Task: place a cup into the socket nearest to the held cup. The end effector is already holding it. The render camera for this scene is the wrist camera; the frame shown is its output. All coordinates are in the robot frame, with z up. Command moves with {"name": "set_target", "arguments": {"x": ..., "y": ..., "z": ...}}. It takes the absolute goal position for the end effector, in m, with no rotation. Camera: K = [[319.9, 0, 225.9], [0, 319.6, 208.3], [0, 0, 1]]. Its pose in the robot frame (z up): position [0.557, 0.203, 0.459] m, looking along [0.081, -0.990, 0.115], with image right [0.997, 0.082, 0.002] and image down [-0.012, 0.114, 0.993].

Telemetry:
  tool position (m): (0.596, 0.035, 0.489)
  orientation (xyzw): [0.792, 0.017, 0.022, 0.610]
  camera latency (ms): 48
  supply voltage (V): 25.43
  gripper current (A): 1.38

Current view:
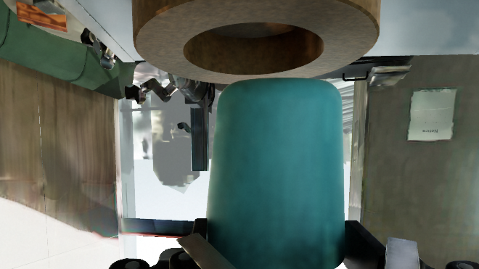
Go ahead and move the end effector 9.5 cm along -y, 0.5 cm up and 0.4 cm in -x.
{"name": "set_target", "arguments": {"x": 0.592, "y": -0.060, "z": 0.494}}
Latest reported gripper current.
1.38 A
